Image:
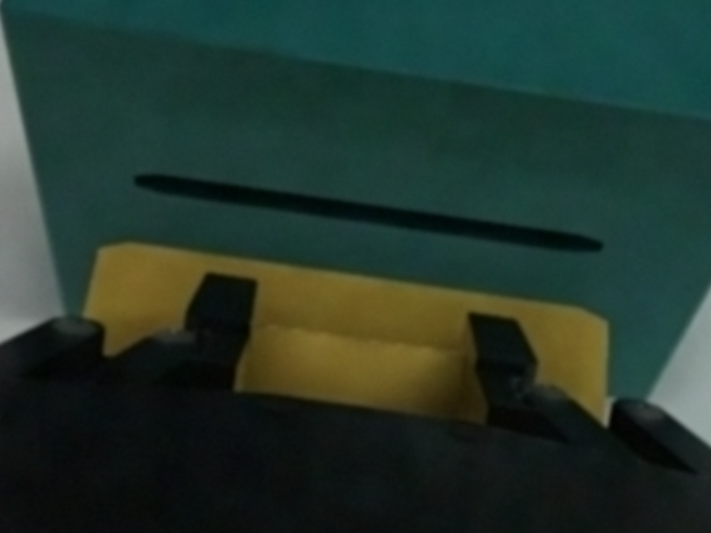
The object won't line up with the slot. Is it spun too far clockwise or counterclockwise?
It's spun 2° too far clockwise.

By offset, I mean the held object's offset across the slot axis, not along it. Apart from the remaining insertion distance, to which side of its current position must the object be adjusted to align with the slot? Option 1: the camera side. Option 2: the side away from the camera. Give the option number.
2

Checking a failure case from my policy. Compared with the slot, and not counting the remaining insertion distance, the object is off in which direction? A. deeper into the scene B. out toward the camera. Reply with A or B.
B

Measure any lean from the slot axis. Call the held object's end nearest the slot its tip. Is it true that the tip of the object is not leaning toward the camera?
No
